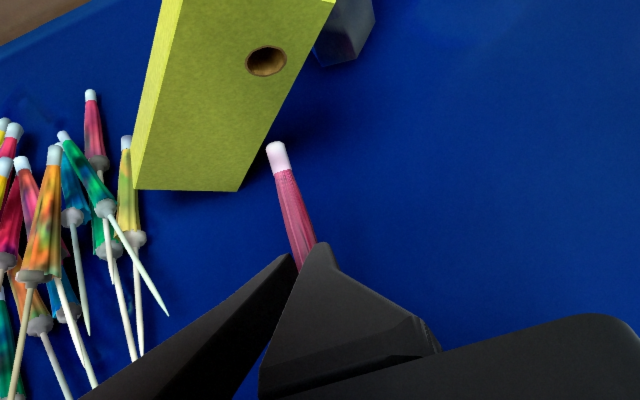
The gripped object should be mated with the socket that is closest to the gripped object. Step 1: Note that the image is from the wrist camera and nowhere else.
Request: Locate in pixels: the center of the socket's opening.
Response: [266, 61]

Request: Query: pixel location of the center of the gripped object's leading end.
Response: [273, 142]

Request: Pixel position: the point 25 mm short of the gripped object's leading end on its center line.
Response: [301, 233]

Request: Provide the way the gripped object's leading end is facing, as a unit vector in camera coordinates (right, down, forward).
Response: [-0.29, -0.95, 0.14]

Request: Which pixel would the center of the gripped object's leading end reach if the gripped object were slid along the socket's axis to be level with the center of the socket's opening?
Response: [257, 74]

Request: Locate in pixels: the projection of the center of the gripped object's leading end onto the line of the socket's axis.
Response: [283, 130]

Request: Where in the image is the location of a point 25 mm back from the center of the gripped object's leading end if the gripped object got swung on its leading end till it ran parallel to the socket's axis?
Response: [293, 226]

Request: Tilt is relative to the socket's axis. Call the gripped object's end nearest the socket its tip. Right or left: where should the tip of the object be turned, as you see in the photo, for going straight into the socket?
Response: right

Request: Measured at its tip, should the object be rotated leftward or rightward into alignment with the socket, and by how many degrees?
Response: Rightward, 3.3°

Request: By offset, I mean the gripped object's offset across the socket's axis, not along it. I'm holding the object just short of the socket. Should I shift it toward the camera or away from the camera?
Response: I should shift it toward the camera.

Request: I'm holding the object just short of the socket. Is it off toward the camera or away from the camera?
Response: It's off away from the camera.

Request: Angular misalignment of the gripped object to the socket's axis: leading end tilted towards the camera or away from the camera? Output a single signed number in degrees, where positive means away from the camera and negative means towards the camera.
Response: -20.2
